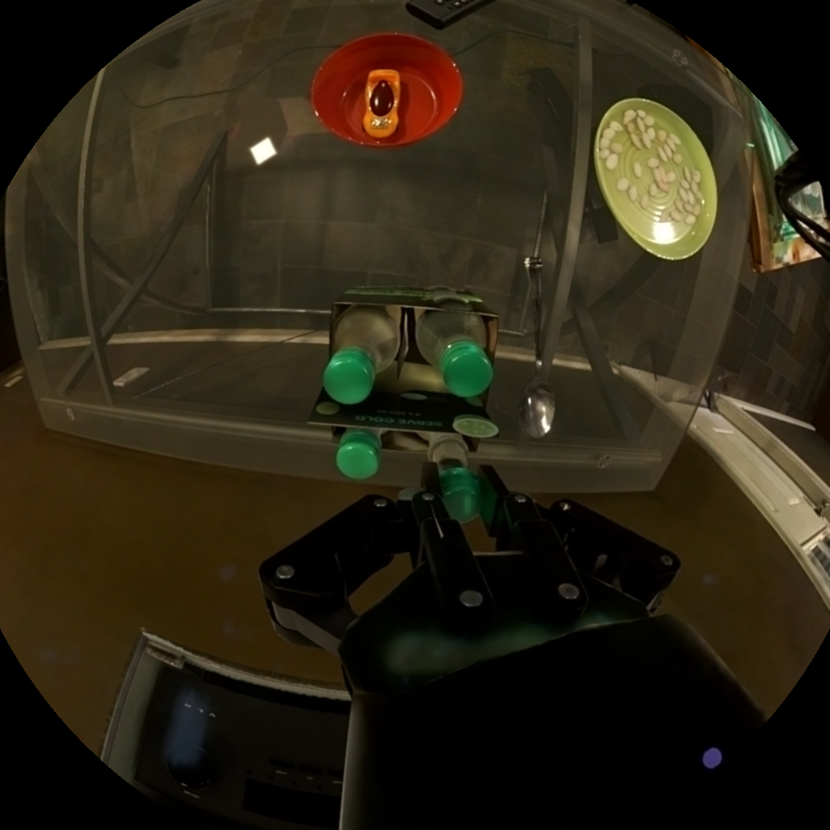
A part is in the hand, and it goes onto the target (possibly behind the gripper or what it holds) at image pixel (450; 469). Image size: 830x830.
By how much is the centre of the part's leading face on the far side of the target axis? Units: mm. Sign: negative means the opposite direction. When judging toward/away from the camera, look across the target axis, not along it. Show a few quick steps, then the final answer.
Leading end at (454, 485), target at (450, 469)
Gap along the axis ≈ 20.9 mm
Pushed straight on, it lands at (450, 461)
Its miss has a component of 7.9 px closer to the camera
Scale that way ≈ 1.3 px/mm
Offset = 7.9 / 1.3 = 6.1 mm
So: -6.1
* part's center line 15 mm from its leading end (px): (458, 505)
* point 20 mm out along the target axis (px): (454, 492)
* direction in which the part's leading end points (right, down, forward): [-0.01, -0.48, 0.88]
